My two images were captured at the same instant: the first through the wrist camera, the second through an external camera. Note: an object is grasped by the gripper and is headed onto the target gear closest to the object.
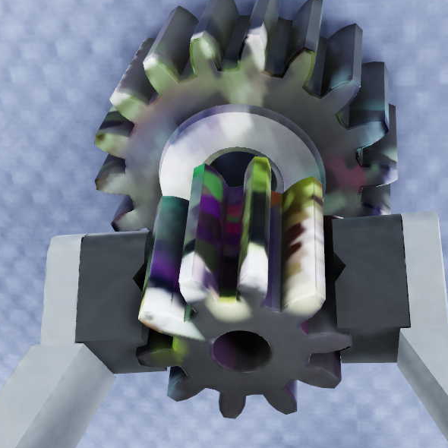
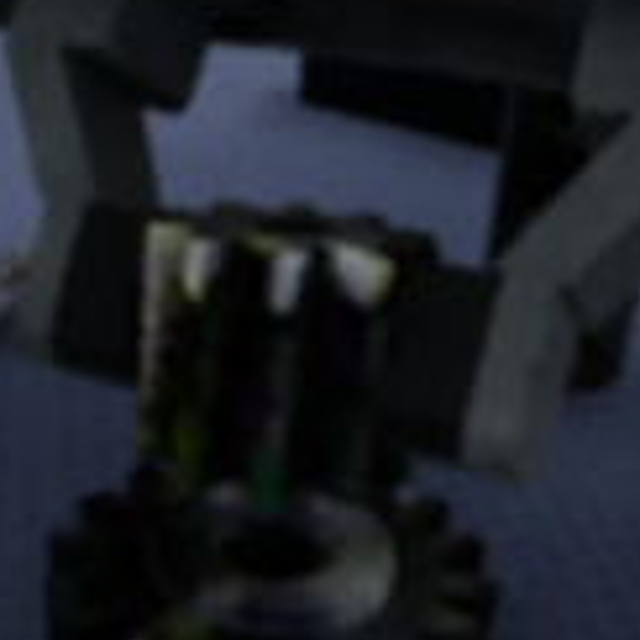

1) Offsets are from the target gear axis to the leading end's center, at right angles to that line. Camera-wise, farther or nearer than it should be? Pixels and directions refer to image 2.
Farther
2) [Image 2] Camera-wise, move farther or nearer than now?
Nearer
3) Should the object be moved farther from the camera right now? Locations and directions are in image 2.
No
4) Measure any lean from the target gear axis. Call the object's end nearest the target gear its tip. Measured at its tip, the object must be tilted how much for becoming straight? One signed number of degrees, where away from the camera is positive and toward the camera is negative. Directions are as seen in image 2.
+9.4°
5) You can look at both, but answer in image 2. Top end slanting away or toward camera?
away
